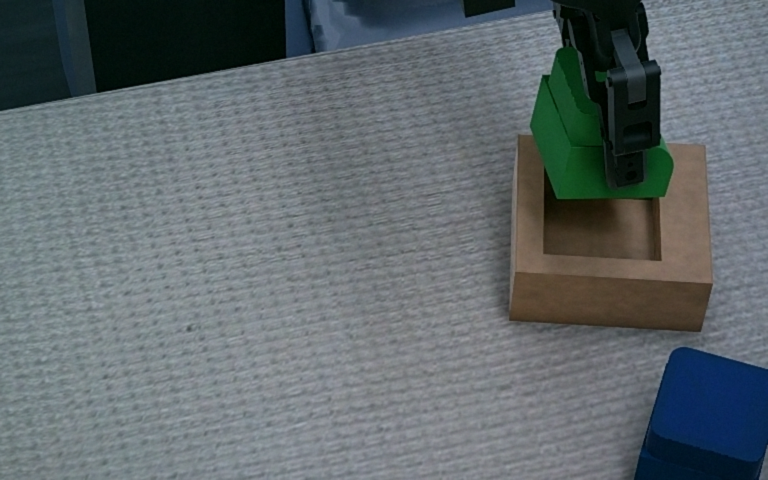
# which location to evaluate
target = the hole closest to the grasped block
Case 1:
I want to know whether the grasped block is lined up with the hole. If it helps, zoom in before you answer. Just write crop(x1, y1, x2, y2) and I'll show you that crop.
crop(480, 100, 720, 340)
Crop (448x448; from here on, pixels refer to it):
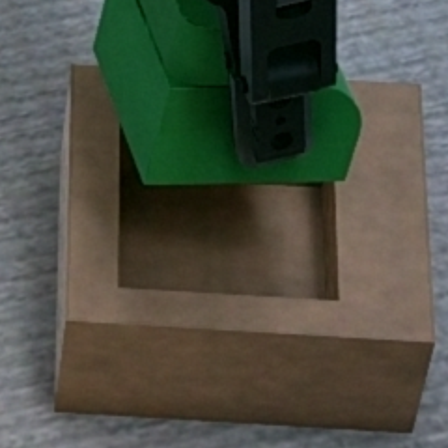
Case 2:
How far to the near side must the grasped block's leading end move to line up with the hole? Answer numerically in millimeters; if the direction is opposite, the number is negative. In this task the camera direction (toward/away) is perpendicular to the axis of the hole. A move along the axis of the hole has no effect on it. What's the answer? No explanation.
5.9
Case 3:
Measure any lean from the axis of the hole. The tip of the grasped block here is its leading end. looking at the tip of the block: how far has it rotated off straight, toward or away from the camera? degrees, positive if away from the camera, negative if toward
-11°
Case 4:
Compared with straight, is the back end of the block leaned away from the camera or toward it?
Away from the camera
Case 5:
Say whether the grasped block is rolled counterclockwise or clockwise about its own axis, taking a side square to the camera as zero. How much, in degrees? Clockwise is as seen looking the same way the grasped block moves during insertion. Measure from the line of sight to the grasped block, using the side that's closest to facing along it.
26 deg counterclockwise
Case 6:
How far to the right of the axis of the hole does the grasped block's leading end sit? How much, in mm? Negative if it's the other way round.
-7.8
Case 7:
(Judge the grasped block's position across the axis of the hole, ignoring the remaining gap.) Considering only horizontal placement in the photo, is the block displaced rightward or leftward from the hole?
It's displaced leftward.
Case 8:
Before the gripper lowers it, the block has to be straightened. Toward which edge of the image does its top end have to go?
Left
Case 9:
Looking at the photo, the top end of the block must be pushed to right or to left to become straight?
left
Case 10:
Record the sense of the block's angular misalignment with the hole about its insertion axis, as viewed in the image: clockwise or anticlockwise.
anticlockwise
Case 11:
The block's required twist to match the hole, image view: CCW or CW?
CW
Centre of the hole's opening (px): (227, 208)
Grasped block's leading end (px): (217, 113)
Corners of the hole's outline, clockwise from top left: (119, 119), (333, 131), (339, 300), (117, 287)
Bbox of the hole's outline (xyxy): [117, 119, 339, 300]
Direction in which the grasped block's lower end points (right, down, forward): [-0.14, 0.73, 0.66]
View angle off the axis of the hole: 39 deg
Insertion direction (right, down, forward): [-0.02, 0.62, 0.79]
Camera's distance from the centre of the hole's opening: 112.5 cm
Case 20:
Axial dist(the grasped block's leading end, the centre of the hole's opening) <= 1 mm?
No
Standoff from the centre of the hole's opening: 36.0 mm
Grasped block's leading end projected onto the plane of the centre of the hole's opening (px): (204, 189)
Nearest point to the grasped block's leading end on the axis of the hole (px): (240, 132)
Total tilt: 12 deg
